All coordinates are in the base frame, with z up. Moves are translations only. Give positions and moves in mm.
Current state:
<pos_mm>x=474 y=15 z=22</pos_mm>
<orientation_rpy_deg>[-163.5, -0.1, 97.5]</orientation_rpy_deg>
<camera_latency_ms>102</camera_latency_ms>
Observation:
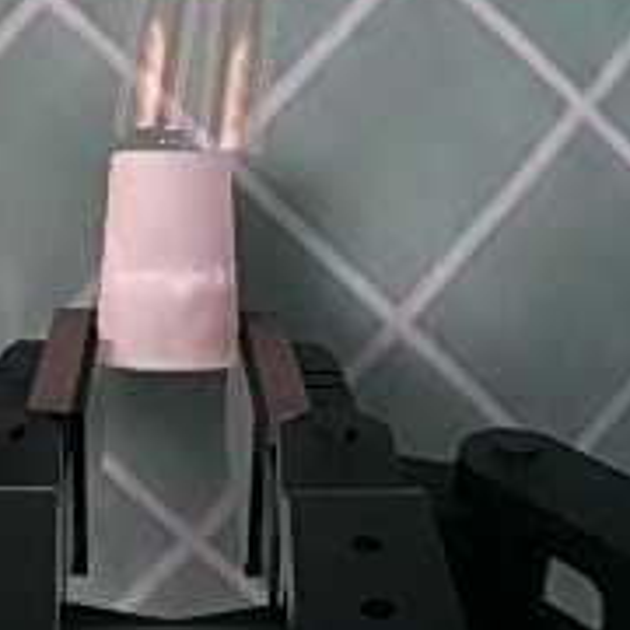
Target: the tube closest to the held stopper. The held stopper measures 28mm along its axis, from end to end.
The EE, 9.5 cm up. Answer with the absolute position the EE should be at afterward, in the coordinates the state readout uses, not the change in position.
x=474 y=15 z=117

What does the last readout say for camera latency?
102 ms
